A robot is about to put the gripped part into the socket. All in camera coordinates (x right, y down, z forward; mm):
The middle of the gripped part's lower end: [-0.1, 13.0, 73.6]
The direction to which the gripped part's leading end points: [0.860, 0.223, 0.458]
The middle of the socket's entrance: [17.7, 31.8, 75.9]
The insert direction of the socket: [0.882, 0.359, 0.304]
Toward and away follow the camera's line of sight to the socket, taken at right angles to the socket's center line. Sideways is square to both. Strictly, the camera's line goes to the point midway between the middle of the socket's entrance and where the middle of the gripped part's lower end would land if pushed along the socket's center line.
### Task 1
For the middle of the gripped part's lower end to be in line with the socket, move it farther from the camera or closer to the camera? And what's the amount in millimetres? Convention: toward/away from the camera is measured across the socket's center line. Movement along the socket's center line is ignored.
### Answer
closer, 2.1 mm
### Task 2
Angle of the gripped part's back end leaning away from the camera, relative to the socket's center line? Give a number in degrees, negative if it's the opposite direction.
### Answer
-8
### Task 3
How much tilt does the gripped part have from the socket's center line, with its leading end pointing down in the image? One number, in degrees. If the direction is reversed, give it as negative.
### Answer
-9
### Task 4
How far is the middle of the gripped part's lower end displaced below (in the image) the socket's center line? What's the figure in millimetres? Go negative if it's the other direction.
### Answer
-11.6
